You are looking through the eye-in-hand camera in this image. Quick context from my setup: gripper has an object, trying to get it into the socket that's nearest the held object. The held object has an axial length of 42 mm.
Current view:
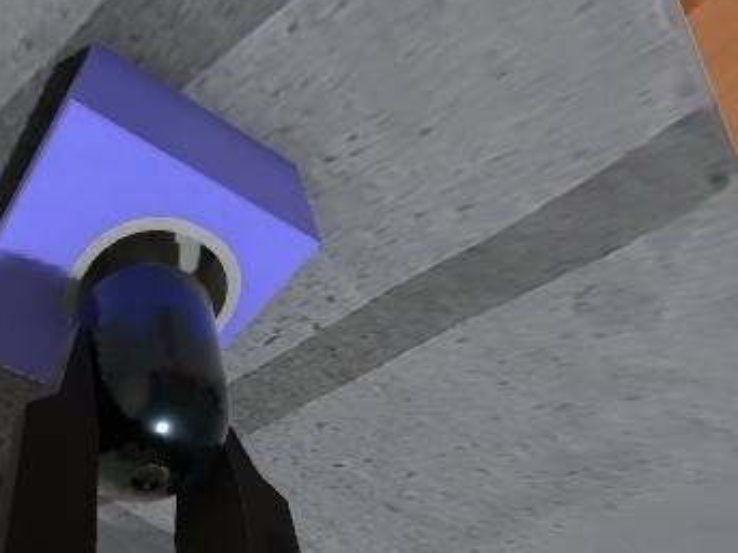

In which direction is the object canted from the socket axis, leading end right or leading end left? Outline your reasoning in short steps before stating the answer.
Leading end at [140, 324]
30 mm back along its center line: [146, 426]
If it were straight, that would be at [131, 425]
The difference has a component of 15.2 px right
At about 5.08 px/mm, that's 15.2 / 5.08 = 3.0 mm
Its rear end leans asin(3.0 / 30) = 6° that way, so its leading end points left
Final answer: left
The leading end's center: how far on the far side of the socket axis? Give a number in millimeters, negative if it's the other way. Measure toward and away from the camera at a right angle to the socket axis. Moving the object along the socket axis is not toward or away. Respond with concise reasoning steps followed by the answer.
Leading end at [140, 324], socket at [150, 298]
Gap along the axis ≈ 7.8 mm
Pushed straight in, it lands at [142, 303]
Its miss has a component of 5.6 px away from the camera
Scale that way ≈ 3.15 px/mm
Offset = 5.6 / 3.15 = 1.8 mm
Final answer: 1.8
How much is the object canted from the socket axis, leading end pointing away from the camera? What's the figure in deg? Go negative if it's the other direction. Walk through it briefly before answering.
Leading end at [140, 324]
30 mm back along its center line: [146, 426]
If it were straight, that would be at [131, 425]
The difference has a component of 0.8 px away from the camera
At about 3.3 px/mm, that's 0.8 / 3.3 = 0.2 mm
Its rear end leans asin(0.2 / 30) = 0° that way
Final answer: 0
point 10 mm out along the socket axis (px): [148, 325]
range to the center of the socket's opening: 14.8 cm
